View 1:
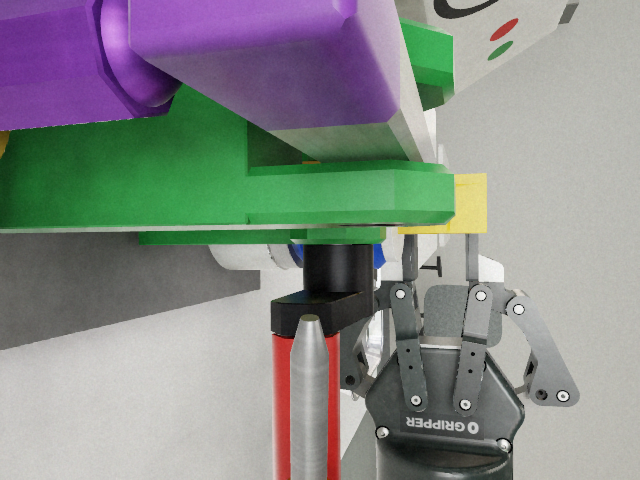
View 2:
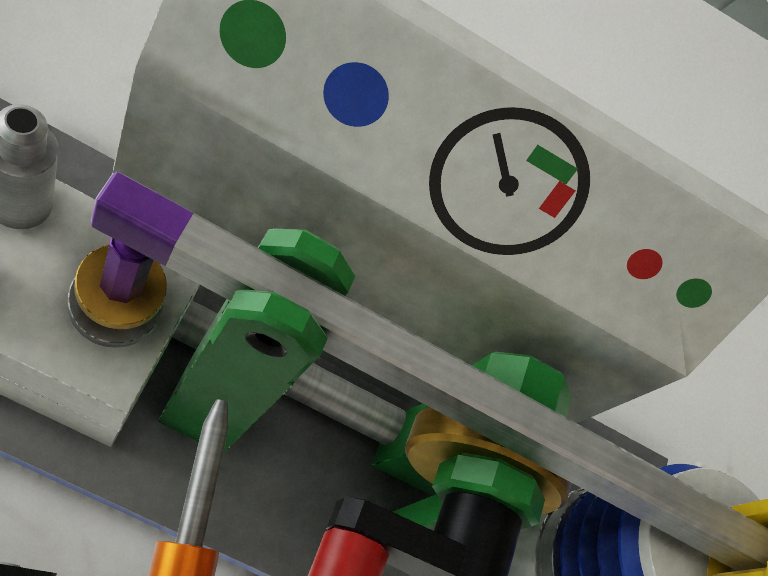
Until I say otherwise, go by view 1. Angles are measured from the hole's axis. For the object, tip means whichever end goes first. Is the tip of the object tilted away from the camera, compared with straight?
No
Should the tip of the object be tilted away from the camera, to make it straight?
Yes
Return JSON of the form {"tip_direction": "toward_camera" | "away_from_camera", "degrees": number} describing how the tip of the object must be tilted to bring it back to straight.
{"tip_direction": "away_from_camera", "degrees": 15}
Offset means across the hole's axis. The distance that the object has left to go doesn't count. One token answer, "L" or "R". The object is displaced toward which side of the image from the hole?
L
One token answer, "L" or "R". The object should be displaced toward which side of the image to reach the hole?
R
